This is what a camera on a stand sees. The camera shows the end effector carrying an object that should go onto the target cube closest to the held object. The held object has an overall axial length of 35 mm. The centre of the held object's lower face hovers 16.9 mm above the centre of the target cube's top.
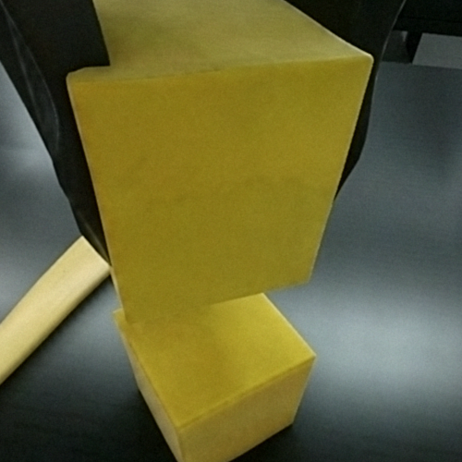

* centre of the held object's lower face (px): (192, 246)
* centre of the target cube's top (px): (211, 331)
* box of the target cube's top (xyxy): [110, 261, 320, 428]
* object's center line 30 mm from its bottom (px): (186, 61)
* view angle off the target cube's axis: 39.1 deg
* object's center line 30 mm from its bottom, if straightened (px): (182, 62)
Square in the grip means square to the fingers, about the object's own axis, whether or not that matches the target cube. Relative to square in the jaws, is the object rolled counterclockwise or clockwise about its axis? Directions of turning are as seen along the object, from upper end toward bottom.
clockwise
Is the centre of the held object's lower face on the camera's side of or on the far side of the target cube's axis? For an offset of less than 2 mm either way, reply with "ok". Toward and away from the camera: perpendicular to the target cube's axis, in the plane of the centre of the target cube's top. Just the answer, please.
far side
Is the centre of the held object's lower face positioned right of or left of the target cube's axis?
left
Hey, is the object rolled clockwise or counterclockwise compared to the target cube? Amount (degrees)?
clockwise, 9.6 deg
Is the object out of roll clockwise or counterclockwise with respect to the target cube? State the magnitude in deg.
clockwise, 9.6 deg
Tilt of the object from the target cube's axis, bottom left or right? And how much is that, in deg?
left, 1.0 deg
